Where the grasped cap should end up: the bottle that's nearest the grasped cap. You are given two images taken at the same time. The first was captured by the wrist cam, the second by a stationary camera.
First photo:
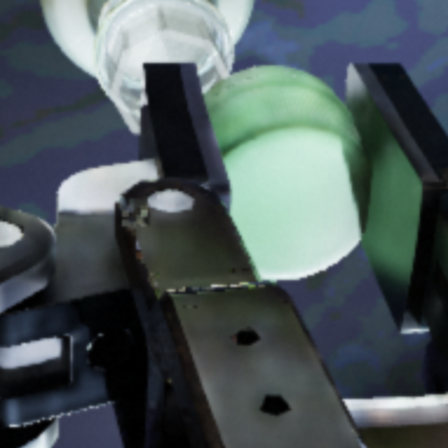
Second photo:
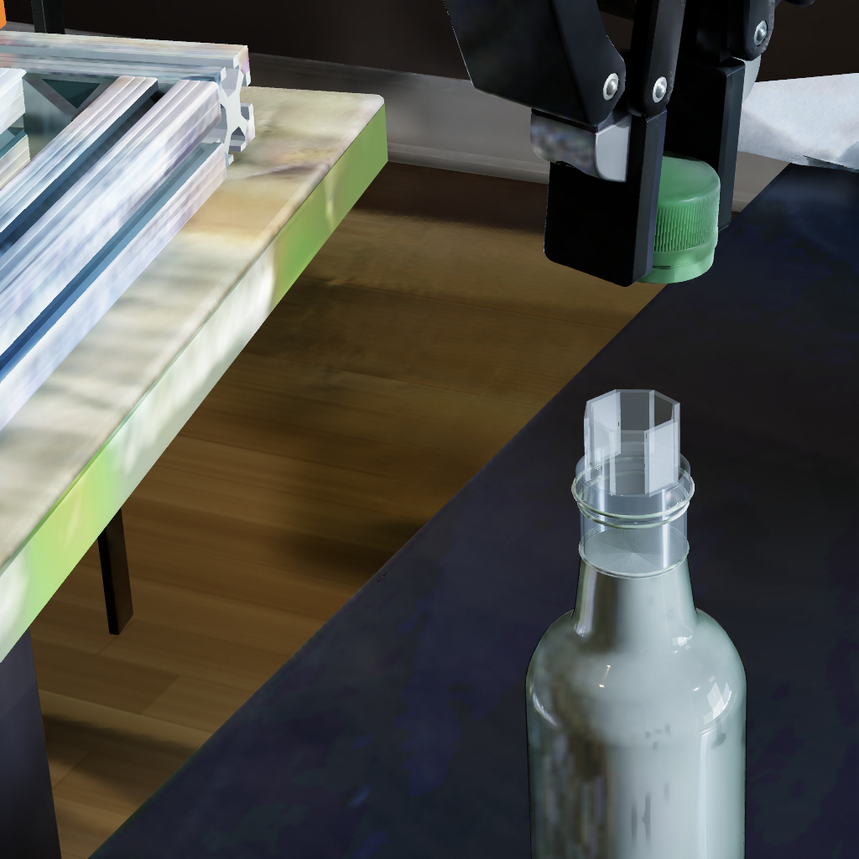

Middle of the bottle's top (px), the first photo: (171, 87)
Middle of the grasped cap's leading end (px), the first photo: (265, 143)
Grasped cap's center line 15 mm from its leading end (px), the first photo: (283, 193)
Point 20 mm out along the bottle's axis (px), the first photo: (181, 131)
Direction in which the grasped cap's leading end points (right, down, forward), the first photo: [-0.04, -0.37, 0.93]
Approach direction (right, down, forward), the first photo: [-0.02, -0.29, 0.96]
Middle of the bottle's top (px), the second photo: (632, 411)
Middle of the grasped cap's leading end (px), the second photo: (652, 256)
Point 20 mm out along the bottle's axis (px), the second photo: (630, 324)
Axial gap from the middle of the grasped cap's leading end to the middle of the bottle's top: 30 mm
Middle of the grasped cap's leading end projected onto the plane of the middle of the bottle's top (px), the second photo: (653, 386)
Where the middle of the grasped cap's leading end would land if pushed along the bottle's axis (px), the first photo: (239, 75)

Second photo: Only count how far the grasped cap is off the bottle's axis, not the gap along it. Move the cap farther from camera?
No

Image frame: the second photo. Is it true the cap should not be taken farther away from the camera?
Yes

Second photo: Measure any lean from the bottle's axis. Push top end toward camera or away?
away
